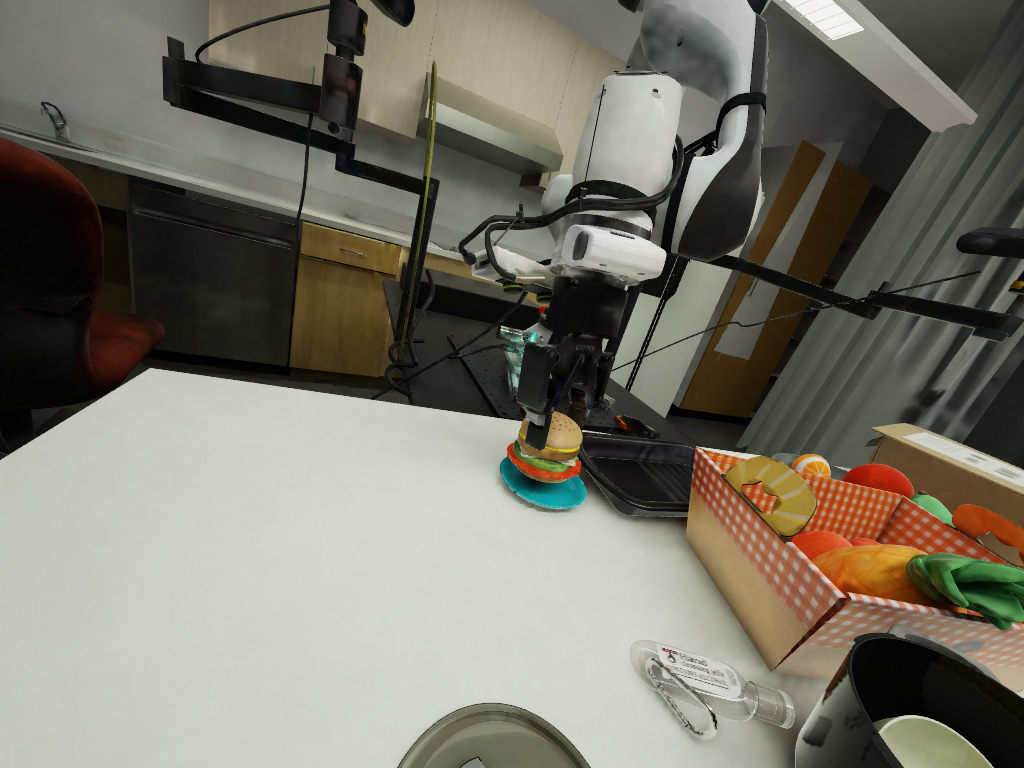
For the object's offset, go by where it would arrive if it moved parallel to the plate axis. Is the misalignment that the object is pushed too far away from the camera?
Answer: Yes

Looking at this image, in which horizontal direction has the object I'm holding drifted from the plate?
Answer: To the left.

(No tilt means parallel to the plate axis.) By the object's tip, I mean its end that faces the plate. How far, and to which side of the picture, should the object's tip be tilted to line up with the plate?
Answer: 4° to the left

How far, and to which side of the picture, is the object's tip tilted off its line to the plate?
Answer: 4° to the right

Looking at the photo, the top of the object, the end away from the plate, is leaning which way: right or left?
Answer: left

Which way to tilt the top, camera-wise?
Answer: Toward the camera.
